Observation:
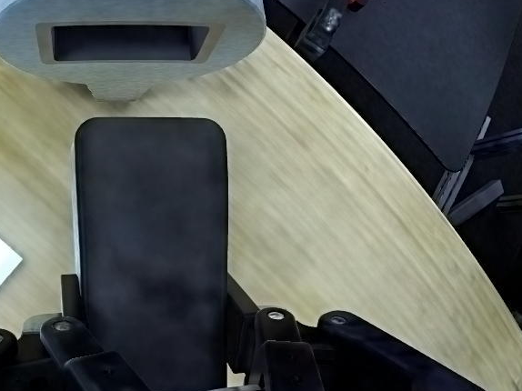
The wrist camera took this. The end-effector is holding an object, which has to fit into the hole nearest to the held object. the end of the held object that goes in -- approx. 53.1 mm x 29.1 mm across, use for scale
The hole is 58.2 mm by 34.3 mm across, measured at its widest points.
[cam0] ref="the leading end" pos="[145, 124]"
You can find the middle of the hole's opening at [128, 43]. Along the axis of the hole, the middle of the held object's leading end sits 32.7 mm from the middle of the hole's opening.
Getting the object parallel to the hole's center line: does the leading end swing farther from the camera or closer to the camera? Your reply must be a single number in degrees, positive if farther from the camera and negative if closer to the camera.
-2

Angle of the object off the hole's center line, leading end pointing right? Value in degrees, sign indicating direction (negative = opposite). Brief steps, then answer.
Leading end at [145, 124]
50 mm back along its center line: [149, 266]
If it were straight, that would be at [149, 265]
The difference has a component of 0.3 px right
At about 2.87 px/mm, that's 0.3 / 2.87 = 0.1 mm
Its tail end leans asin(0.1 / 50) = 0° that way
Answer: 0

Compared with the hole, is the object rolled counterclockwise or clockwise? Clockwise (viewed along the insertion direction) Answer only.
Clockwise

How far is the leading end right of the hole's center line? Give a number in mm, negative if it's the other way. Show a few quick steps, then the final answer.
Leading end at [145, 124], hole at [128, 43]
Gap along the axis ≈ 32.7 mm
Pushed straight in, it lands at [140, 40]
Its miss has a component of 12.3 px right
Scale that way ≈ 2.66 px/mm
Offset = 12.3 / 2.66 = 4.6 mm
Answer: 4.6

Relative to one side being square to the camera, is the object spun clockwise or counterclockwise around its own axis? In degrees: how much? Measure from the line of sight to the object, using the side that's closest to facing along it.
Clockwise, 10°

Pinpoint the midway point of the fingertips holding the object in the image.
[144, 294]

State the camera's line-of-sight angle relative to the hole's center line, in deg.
67°
